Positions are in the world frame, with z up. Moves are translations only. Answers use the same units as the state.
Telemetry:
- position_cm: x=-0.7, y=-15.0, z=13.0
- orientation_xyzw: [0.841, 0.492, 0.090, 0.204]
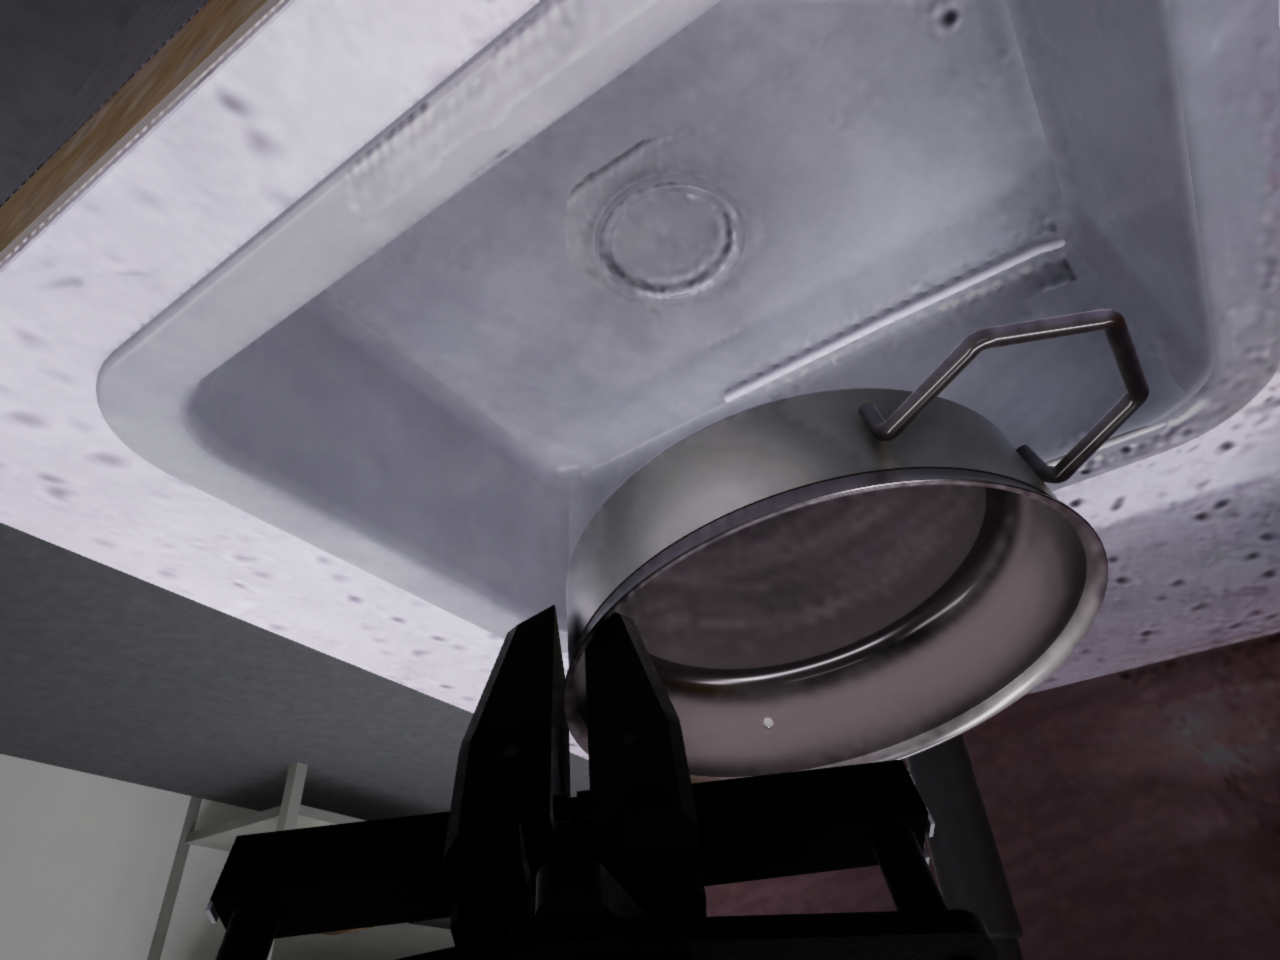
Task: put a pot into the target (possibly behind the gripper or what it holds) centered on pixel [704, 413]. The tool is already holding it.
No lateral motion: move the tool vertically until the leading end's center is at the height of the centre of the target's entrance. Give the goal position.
x=-0.7, y=-15.0, z=8.6
